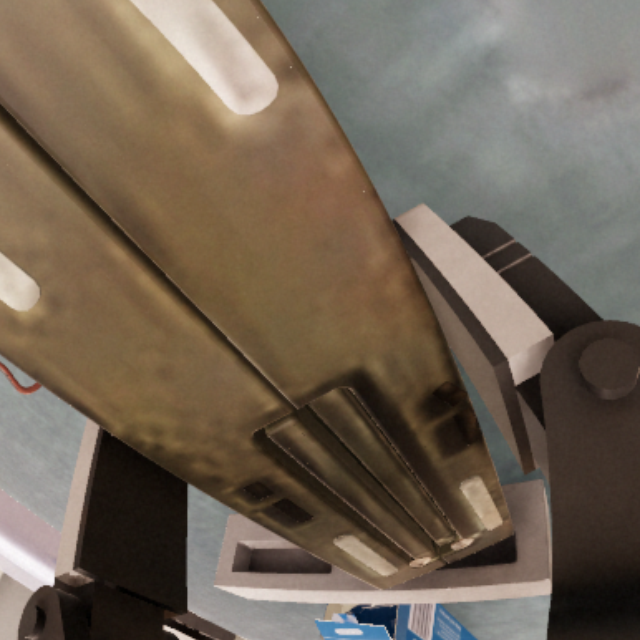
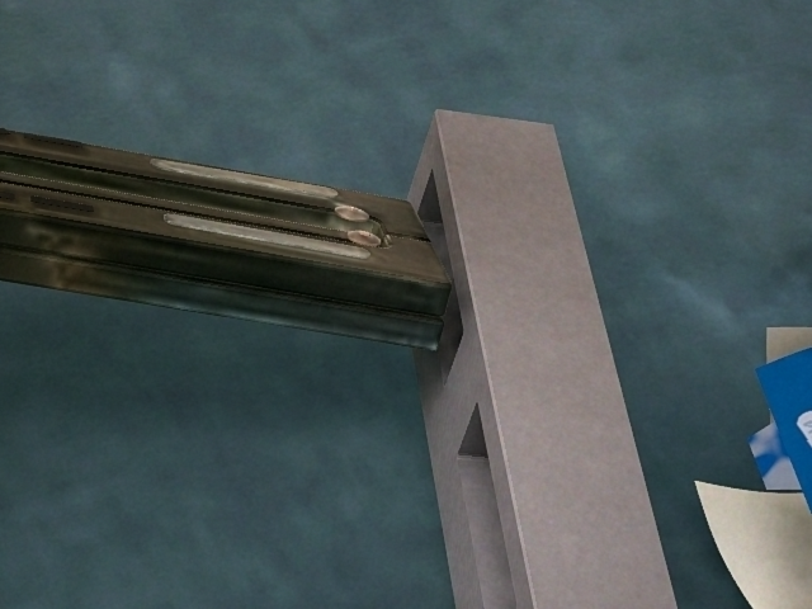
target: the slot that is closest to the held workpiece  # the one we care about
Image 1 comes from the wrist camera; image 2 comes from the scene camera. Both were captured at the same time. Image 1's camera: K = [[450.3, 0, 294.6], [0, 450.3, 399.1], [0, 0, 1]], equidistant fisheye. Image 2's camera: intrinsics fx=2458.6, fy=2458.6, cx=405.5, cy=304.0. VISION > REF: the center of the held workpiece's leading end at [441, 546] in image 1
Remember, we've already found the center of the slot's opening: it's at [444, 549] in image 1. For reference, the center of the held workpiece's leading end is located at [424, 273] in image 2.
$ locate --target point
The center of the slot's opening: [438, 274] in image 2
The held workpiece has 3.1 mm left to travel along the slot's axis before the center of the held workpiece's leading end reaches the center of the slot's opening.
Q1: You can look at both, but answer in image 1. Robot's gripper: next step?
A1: Swing the held workpiece's back end 2° to the left and 2° toward the top of the picture, pivoting on its leading end. Turn it 20° clockwise, as seen from its back end. Then guide it straight in.
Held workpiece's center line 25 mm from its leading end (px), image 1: [424, 528]
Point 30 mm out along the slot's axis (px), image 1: [421, 524]
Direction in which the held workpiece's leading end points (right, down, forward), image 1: [0.50, 0.52, 0.69]
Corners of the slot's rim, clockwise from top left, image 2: [432, 167], [464, 331], [444, 387], [414, 221]
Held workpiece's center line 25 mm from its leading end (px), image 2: [316, 255]
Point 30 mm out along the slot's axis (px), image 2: [308, 258]
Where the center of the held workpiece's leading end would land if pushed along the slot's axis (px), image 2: [438, 275]
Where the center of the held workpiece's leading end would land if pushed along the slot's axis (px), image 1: [443, 549]
